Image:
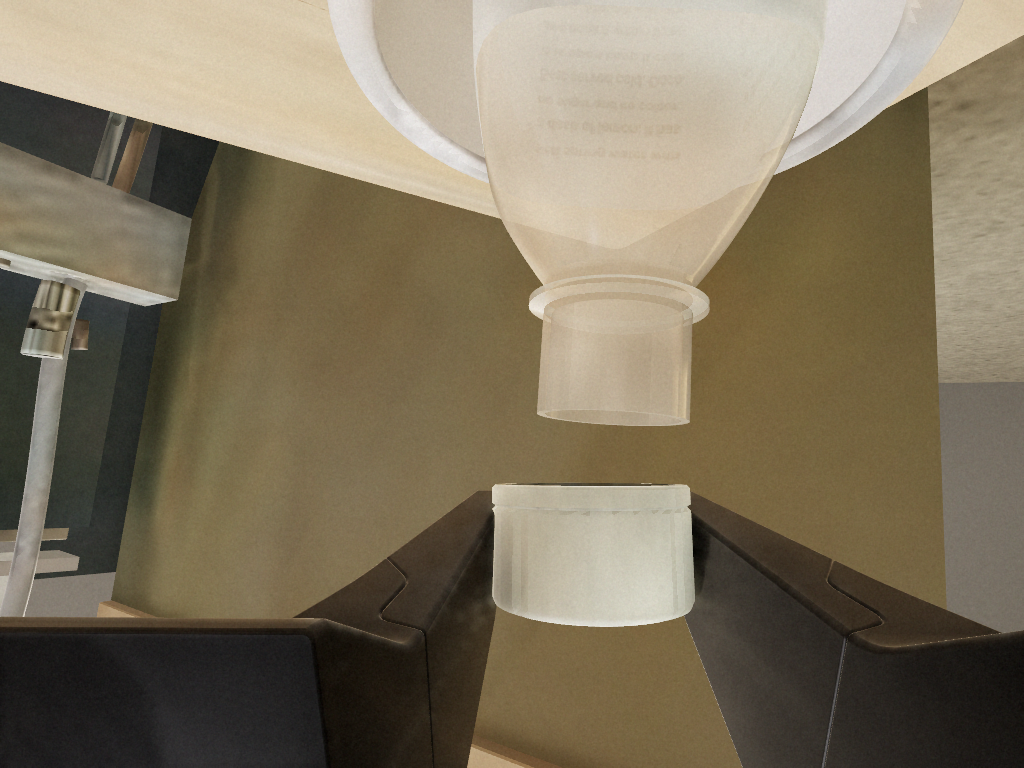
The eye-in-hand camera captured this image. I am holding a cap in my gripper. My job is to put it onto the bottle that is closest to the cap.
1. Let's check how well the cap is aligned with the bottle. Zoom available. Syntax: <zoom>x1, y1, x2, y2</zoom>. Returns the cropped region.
<zoom>460, 360, 810, 710</zoom>
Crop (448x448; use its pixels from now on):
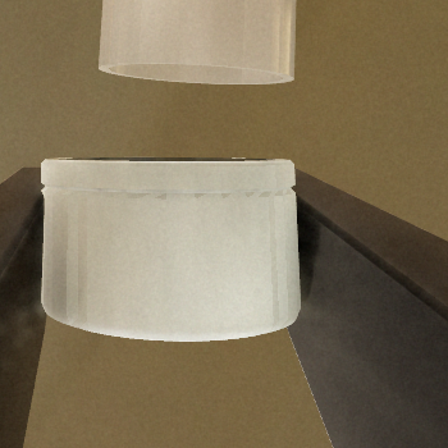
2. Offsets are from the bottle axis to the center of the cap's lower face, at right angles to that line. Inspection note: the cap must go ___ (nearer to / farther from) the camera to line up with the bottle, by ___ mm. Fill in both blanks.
Nearer to, 2 mm
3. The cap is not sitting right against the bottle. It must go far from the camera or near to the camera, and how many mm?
Near to the camera, by 2 mm.
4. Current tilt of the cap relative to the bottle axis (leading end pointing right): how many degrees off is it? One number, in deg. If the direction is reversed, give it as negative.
-4
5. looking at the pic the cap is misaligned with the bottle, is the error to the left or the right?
to the left
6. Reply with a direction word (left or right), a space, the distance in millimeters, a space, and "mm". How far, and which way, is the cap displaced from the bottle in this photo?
left 3 mm
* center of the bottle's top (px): (194, 75)
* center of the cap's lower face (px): (164, 159)
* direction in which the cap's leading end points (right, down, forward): [0.00, -0.99, 0.15]
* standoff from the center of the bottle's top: 1.1 cm
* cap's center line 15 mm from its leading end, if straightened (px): (158, 277)
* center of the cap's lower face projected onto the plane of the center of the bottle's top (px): (169, 75)
